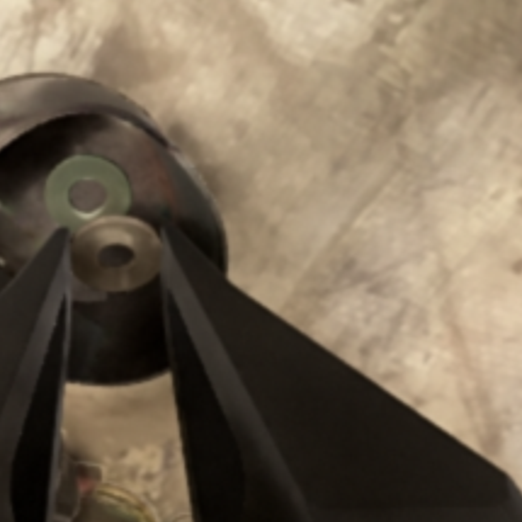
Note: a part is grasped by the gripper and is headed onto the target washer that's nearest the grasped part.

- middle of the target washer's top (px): [88, 196]
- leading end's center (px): [115, 252]
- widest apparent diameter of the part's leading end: 96 px
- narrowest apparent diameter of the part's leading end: 70 px
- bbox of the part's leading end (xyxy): [67, 215, 163, 285]
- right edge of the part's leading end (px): [163, 252]
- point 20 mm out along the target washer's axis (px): [85, 231]
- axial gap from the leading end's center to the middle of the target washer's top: 26.4 mm
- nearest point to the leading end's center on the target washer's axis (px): [84, 245]
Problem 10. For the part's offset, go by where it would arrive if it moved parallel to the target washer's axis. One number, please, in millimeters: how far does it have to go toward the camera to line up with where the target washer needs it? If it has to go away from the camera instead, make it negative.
+1.8 mm
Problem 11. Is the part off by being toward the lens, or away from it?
Away from the lens, 1.8 mm.
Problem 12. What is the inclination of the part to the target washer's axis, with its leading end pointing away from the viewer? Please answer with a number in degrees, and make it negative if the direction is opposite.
-12
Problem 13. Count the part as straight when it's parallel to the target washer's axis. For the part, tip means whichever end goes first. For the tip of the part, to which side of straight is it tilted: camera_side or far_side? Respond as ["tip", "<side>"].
["tip", "camera_side"]
